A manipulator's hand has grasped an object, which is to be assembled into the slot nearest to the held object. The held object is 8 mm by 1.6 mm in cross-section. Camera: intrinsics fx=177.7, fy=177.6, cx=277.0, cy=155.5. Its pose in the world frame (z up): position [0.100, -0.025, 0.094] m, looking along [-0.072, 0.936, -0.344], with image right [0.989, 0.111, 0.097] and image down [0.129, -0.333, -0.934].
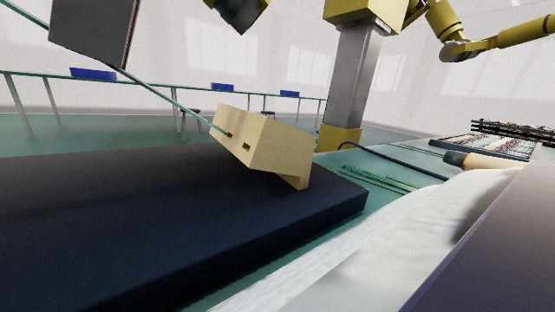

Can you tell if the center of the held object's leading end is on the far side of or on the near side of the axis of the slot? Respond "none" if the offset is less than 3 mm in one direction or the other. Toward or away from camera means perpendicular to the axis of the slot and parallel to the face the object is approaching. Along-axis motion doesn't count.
none
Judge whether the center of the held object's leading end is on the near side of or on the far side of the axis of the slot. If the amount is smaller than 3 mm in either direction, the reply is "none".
none
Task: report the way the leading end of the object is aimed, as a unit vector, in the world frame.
[0.65, 0.53, -0.54]
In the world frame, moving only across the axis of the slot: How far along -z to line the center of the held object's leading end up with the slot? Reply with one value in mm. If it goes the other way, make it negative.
0.6
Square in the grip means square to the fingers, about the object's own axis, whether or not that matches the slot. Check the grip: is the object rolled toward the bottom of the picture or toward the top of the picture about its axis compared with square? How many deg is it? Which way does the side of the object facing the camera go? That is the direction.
Unclear from this view: somewhere between 32 deg up and 14 deg down. I'd look again from closer, or from another side.
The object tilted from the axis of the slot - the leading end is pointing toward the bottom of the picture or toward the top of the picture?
down
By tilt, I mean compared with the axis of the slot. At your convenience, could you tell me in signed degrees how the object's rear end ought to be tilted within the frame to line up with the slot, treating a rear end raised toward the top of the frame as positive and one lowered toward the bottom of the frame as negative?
-15°
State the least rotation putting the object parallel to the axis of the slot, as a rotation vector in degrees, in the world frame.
[10, -11, 1]
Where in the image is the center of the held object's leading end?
[225, 133]
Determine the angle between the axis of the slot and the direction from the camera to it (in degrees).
67 deg
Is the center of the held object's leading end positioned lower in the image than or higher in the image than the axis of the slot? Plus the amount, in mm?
higher, 0.9 mm
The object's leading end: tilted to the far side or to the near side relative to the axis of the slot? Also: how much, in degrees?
far side, 1 deg
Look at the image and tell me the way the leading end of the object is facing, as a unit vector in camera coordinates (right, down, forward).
[0.65, 0.42, 0.63]
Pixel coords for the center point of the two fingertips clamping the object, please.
[94, 51]
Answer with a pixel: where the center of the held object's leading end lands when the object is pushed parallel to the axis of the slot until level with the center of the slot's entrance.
[229, 134]
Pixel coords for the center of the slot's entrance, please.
[229, 135]
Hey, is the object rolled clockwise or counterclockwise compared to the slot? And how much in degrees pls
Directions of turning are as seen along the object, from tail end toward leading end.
Hard to tell from this view: somewhere between 16 deg clockwise and 30 deg counterclockwise. A closer look or another angle would help.
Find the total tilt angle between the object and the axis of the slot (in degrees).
15 deg
